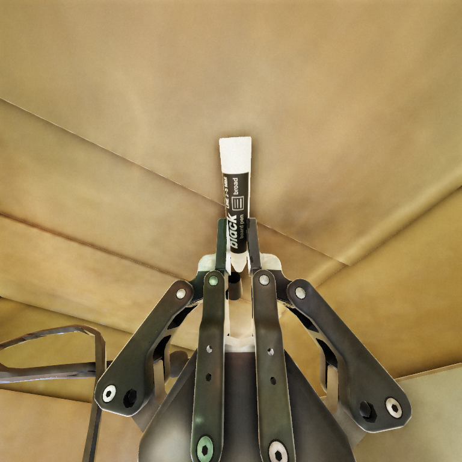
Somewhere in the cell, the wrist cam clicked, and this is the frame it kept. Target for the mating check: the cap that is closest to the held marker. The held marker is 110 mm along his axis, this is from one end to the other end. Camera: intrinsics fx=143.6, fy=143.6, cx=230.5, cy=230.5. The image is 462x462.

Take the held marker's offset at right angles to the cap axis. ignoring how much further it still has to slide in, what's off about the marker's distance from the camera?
it's too far

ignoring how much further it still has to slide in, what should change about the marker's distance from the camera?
make it closer

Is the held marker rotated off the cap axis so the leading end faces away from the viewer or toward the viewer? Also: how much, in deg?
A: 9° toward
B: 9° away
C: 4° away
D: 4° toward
C

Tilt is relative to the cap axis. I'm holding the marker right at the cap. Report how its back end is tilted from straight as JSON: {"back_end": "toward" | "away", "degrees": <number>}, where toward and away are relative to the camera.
{"back_end": "toward", "degrees": 4}

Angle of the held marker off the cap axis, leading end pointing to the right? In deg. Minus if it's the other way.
1

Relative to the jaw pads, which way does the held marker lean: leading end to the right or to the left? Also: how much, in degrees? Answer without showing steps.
Left, 1°

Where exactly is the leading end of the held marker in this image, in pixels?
(239, 268)

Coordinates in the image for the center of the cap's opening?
(233, 277)

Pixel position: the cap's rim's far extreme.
(233, 272)

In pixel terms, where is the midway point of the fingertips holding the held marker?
(237, 224)

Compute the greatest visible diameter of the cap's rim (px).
15 px

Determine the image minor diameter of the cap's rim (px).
11 px

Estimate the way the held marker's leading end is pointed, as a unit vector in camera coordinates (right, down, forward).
[0.05, 0.83, 0.56]

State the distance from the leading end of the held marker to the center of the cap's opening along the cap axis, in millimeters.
8 mm

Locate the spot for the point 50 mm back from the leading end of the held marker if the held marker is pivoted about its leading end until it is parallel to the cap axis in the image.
(238, 224)

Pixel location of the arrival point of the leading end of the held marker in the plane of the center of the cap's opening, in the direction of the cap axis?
(239, 274)
